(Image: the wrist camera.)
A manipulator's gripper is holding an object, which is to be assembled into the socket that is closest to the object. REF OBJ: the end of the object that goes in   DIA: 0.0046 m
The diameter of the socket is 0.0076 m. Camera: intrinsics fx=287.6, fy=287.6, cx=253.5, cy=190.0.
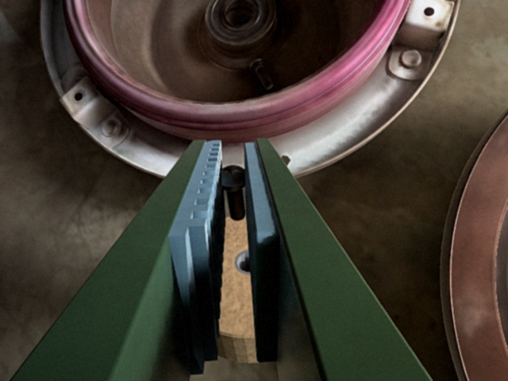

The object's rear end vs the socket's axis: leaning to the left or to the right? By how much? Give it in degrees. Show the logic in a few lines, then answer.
Leading end at (238, 216)
10 mm back along its center line: (234, 188)
If it were straight, that would be at (234, 188)
The difference has a component of 0.4 px to the left
At about 3.7 px/mm, that's 0.4 / 3.7 = 0.1 mm
Its rear end leans asin(0.1 / 10) = 1° that way, so its leading end points to the right
Answer: Left, 1°
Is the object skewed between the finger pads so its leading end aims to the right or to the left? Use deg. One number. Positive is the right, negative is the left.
4
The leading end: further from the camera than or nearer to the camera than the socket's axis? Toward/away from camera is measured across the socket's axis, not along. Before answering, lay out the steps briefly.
Leading end at (238, 216), socket at (250, 261)
Gap along the axis ≈ 11.0 mm
Pushed straight in, it lands at (241, 242)
Its miss has a component of 20.0 px further from the camera
Scale that way ≈ 2.52 px/mm
Offset = 20.0 / 2.52 = 7.9 mm
Answer: Further
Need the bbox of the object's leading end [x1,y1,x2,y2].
[230, 210, 245, 221]
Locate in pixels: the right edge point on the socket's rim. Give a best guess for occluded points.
(263, 259)
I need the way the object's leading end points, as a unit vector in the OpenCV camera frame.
[0.08, 0.80, 0.60]
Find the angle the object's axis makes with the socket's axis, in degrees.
1°
